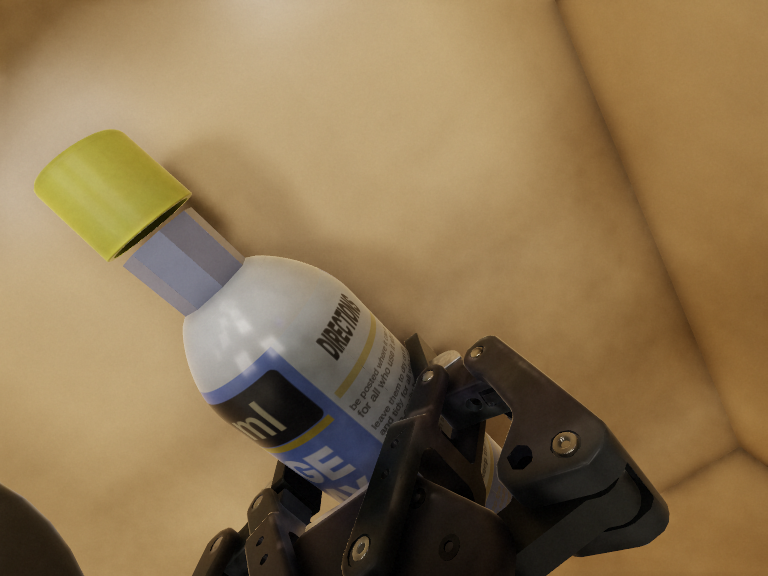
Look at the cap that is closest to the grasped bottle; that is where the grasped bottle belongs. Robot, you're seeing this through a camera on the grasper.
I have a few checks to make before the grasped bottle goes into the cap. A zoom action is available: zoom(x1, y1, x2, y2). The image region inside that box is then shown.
zoom(20, 100, 350, 430)
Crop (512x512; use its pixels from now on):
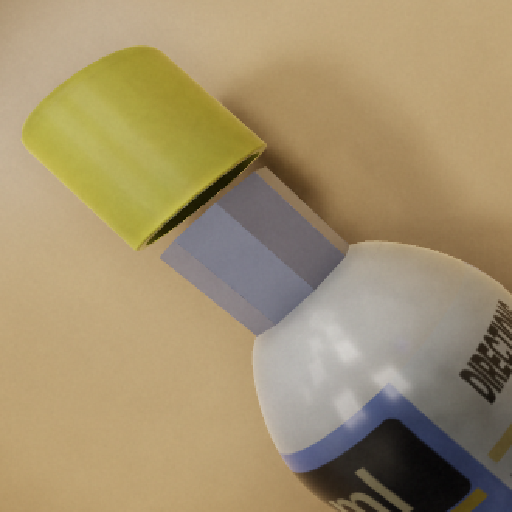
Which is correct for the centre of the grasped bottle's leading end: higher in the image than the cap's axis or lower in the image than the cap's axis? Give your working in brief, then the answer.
Leading end at [214, 210], cap at [205, 197]
Gap along the axis ≈ 3.1 mm
Pushed straight in, it lands at [202, 199]
Its miss has a component of 3.1 px down in the image
Scale that way ≈ 4.99 px/mm
Offset = 3.1 / 4.99 = 0.6 mm
So: Lower
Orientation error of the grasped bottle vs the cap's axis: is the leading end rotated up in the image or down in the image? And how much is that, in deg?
1° down
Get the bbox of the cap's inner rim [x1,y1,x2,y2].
[146, 151, 259, 244]
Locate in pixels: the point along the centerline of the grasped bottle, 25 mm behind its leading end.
[306, 291]
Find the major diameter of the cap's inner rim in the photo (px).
147
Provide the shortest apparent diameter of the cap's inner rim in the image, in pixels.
10
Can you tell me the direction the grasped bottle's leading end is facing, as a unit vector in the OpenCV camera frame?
[-0.62, -0.69, -0.38]
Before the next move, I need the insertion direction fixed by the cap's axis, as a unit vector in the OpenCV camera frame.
[-0.60, -0.70, -0.39]
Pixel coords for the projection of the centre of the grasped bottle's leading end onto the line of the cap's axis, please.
[217, 208]
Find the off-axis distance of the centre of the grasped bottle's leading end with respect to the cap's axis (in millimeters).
1.6
